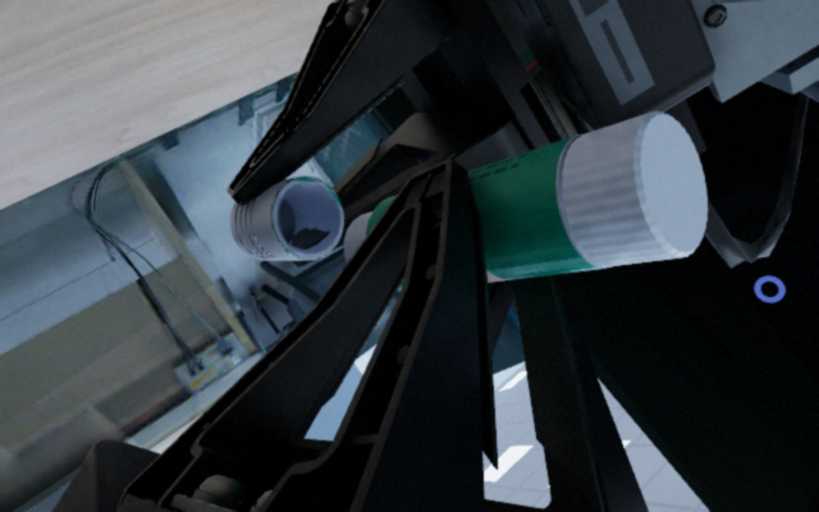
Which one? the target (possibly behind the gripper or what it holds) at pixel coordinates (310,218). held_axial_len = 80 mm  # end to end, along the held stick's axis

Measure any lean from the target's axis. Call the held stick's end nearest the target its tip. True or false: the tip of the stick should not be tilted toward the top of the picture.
False
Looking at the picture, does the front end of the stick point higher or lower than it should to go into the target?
lower
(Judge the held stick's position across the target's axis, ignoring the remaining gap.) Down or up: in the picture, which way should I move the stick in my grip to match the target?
up
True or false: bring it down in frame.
False
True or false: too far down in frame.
True
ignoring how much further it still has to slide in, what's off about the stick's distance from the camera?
it's too far
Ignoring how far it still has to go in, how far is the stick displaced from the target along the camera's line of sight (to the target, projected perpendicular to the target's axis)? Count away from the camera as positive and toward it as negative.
+3.5 mm
